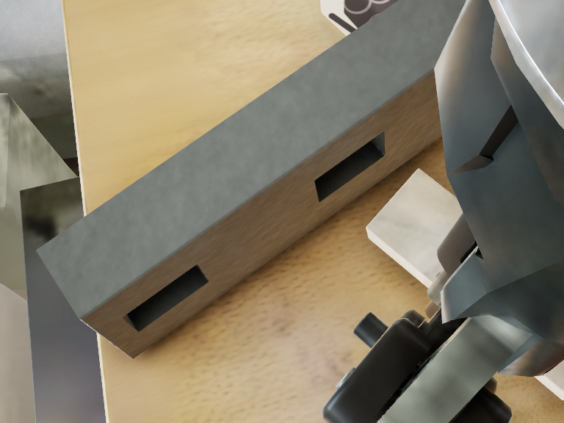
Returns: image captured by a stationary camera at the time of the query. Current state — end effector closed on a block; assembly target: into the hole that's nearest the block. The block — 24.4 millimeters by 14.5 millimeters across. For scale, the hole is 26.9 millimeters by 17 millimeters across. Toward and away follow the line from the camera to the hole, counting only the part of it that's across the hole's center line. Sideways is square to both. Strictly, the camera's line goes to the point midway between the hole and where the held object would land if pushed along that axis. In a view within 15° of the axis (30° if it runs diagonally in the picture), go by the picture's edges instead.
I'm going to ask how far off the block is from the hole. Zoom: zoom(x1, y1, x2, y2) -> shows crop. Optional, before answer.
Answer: zoom(260, 70, 470, 280)
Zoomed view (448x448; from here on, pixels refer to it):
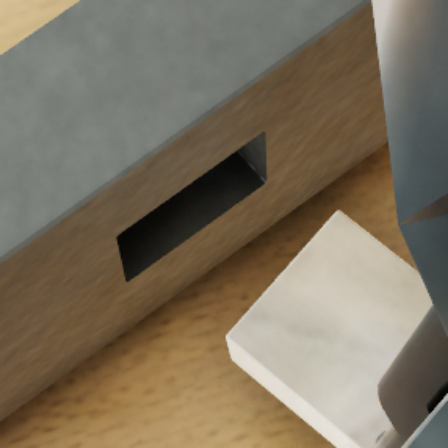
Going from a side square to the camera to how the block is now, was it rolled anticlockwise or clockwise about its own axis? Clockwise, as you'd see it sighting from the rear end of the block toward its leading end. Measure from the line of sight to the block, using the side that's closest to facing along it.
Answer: clockwise
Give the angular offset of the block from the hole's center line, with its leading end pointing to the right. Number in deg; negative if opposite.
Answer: -10
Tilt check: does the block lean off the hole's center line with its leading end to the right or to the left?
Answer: left
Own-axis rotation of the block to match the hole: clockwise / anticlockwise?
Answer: clockwise
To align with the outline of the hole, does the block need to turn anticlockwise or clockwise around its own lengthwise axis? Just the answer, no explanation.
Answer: clockwise
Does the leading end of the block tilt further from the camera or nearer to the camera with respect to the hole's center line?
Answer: nearer
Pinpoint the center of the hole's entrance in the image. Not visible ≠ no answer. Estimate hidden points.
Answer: [194, 208]
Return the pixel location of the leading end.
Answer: [282, 285]
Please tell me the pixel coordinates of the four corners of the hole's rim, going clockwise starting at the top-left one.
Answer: [116, 236], [265, 130], [267, 182], [126, 283]
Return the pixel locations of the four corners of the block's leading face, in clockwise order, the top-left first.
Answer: [338, 208], [337, 237], [230, 358], [224, 336]
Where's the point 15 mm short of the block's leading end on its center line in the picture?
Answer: [363, 351]
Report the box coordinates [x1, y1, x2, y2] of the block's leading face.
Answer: [224, 208, 338, 358]
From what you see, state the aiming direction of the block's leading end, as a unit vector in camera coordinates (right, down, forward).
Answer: [-0.73, -0.62, 0.28]
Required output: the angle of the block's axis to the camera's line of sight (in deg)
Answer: 79 degrees
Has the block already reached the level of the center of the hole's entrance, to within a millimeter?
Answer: no
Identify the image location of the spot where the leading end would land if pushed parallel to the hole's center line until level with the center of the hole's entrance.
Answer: [207, 199]
